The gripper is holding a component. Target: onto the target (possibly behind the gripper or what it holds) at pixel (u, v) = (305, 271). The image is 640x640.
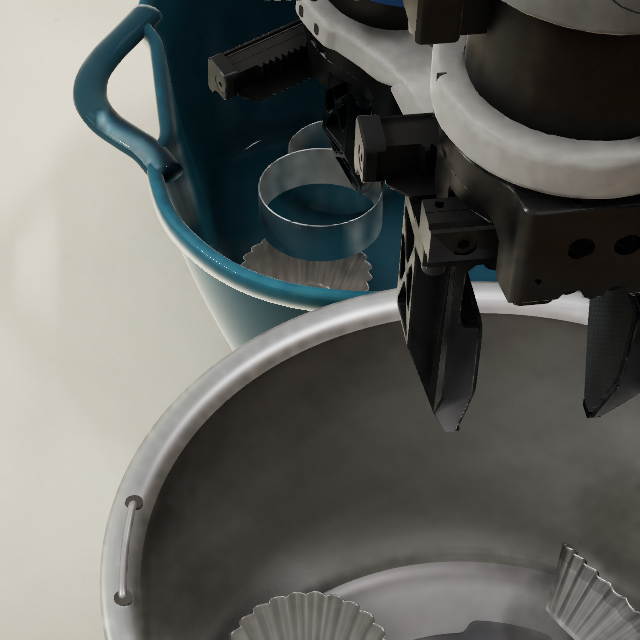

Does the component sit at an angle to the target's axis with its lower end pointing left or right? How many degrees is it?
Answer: Right, 1°

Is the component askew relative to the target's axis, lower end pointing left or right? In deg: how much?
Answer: Right, 1°

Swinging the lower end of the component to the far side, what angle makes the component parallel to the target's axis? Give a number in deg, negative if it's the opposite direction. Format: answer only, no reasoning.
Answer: -1

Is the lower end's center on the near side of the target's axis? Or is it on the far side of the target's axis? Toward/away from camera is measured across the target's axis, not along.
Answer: Near side

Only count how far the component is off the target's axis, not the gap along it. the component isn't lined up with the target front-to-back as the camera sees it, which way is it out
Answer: forward, toward the camera

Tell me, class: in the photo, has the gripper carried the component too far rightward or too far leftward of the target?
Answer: It has carried it too far rightward.
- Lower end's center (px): [320, 221]
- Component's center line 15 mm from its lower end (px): [320, 190]
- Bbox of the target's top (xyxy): [238, 228, 373, 317]
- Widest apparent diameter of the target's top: 135 px
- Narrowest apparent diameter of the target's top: 88 px
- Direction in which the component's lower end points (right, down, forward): [0.01, 0.73, 0.69]
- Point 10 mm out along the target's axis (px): [305, 252]
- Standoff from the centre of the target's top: 29.7 mm
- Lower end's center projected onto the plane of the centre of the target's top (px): [320, 279]
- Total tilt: 1°
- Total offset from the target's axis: 7.4 mm
